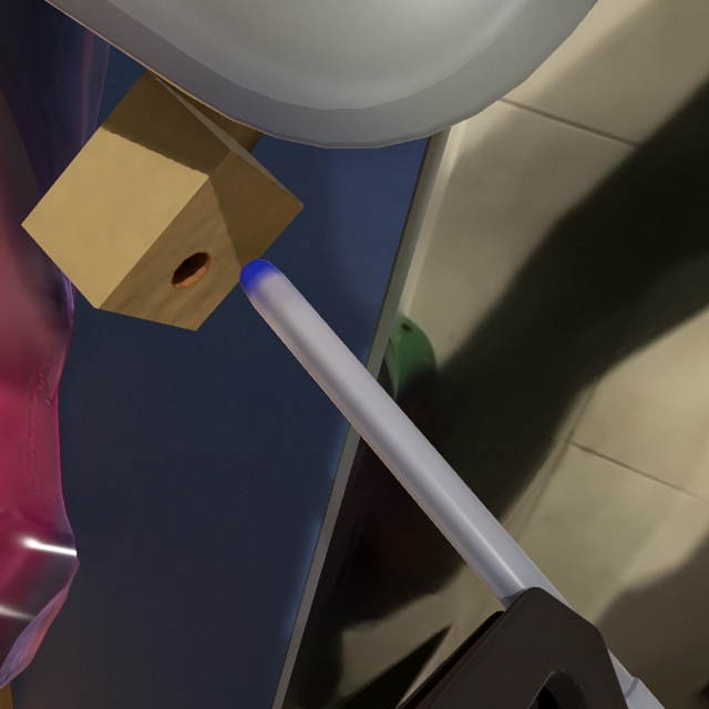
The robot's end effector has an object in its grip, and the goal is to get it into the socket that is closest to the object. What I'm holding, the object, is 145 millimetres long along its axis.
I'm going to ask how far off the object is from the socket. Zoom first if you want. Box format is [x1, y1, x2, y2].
[130, 130, 400, 400]
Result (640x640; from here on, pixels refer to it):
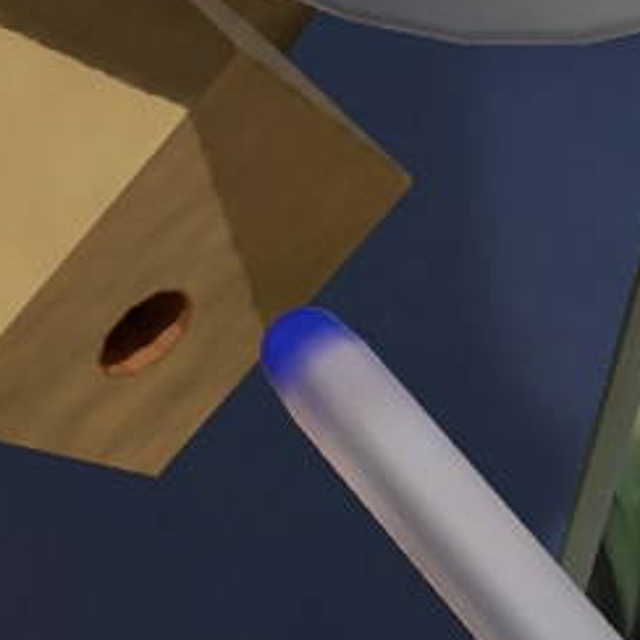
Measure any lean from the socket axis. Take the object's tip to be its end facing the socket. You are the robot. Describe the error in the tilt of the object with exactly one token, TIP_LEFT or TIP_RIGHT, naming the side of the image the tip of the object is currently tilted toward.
TIP_RIGHT
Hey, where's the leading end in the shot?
x=286, y=329
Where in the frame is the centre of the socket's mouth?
x=146, y=333
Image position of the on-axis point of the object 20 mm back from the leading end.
x=428, y=497
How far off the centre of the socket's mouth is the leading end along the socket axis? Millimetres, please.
9.0 mm
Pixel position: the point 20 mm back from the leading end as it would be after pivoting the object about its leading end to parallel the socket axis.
x=440, y=485
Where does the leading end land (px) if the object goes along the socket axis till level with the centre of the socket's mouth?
x=220, y=263
